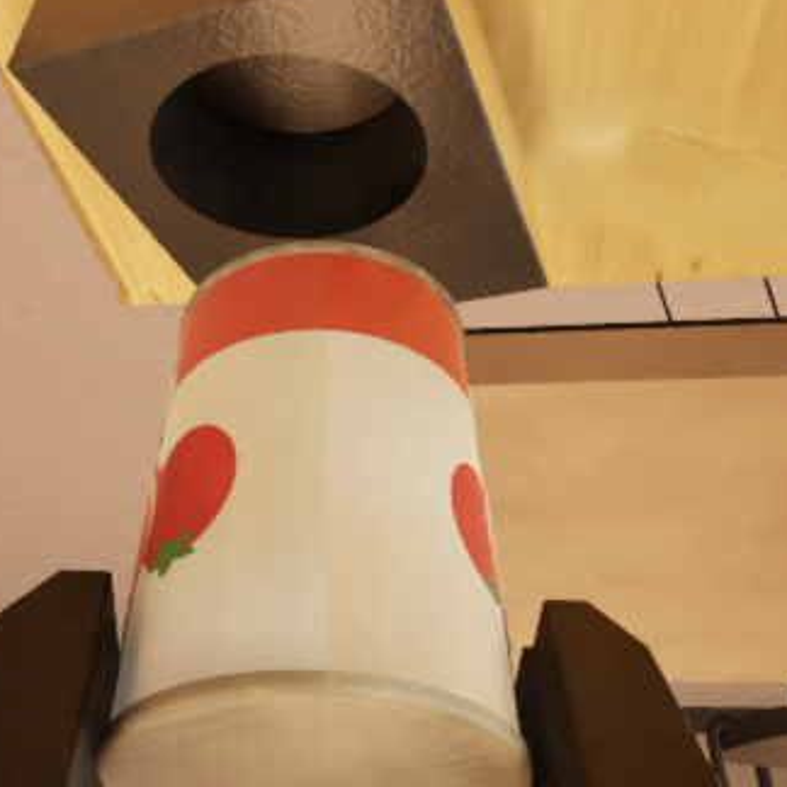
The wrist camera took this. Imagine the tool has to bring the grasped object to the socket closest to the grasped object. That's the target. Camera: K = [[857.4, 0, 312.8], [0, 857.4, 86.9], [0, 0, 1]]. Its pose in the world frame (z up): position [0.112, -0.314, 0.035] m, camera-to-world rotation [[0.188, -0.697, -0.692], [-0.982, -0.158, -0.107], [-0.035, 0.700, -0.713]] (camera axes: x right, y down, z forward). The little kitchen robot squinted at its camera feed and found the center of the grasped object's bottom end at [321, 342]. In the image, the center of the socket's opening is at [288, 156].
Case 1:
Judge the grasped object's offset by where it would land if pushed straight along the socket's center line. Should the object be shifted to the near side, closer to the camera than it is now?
Yes
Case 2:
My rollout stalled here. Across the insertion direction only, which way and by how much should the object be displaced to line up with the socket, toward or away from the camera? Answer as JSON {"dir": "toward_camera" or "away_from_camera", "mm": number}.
{"dir": "toward_camera", "mm": 14.5}
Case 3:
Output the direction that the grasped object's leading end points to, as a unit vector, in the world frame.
[-0.18, -0.02, -0.98]
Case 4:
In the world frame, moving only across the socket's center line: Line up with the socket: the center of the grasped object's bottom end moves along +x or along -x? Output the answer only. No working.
+x
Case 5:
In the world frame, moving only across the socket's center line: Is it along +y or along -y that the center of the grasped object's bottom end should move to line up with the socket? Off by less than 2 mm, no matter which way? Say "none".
+y
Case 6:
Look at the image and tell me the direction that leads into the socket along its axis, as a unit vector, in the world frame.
[0.00, 0.00, -1.00]
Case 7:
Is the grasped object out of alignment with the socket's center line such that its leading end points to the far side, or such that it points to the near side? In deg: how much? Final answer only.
Far side, 11°
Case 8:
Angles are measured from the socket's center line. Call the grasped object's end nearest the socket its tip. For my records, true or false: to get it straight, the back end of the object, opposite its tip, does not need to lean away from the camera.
False
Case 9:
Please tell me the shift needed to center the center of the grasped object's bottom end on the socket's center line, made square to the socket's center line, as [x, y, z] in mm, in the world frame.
[13.3, 9.2, 0.0]
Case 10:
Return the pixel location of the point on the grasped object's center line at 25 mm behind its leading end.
[318, 488]
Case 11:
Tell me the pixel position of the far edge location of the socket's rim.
[286, 238]
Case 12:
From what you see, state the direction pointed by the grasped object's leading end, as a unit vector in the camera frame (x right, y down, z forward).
[0.02, -0.56, 0.83]
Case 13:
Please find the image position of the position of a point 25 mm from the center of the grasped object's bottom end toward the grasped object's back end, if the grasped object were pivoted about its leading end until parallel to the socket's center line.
[316, 504]
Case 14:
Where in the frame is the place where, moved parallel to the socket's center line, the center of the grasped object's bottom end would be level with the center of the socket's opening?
[325, 210]
